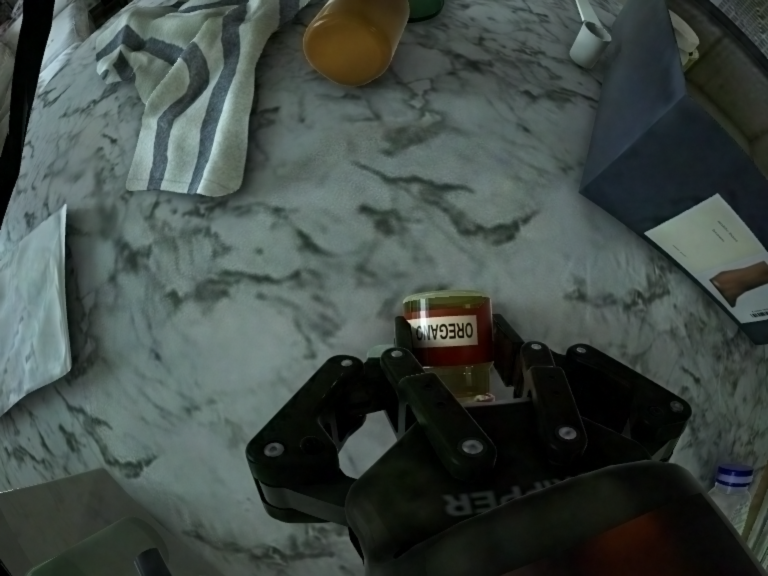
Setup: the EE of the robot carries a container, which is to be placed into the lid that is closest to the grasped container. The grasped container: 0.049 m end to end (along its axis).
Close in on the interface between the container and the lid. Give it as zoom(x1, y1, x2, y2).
zoom(340, 260, 520, 440)
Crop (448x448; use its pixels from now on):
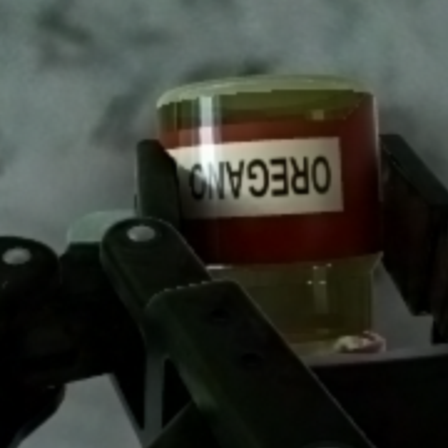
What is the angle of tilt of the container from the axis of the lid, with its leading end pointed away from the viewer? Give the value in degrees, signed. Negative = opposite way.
1.5
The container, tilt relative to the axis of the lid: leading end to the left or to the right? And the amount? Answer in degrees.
Right, 0.5°
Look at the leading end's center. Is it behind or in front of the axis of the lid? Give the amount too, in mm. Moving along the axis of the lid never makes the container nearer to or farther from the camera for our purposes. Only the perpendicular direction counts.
Hard to tell from this view: probably between 8.0 mm in front and 7.0 mm behind. A closer look or another angle would help.
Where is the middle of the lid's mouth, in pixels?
(274, 342)
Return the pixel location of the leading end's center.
(274, 328)
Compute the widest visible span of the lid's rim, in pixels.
204 px
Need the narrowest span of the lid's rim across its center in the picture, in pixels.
30 px
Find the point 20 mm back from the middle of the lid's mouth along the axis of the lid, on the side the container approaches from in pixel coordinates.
(272, 242)
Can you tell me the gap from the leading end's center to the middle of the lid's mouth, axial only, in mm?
2.5 mm
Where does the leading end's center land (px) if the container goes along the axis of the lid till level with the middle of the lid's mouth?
(274, 340)
